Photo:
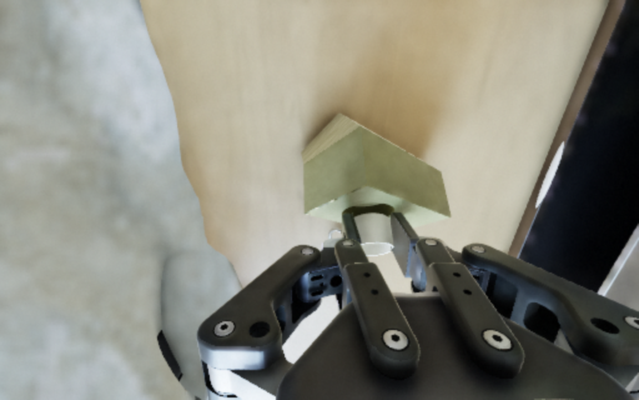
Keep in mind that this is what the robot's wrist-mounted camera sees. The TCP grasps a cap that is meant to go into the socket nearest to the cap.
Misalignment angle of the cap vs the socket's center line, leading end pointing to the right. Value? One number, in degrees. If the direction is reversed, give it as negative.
0
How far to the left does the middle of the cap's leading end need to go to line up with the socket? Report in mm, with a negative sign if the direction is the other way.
0.1
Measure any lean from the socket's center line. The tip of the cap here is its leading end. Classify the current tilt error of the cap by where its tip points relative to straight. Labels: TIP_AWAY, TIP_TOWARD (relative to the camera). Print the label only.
TIP_AWAY
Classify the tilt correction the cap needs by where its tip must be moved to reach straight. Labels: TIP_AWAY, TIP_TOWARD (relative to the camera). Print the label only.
TIP_TOWARD
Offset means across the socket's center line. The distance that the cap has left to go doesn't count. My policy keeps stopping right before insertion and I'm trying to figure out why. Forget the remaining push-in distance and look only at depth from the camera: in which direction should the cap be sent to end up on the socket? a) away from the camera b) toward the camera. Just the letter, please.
b
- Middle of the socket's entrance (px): [367, 212]
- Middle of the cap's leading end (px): [368, 221]
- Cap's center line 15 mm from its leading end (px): [371, 244]
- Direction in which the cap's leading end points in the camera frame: [-0.02, -0.88, 0.48]
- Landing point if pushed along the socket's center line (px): [368, 216]
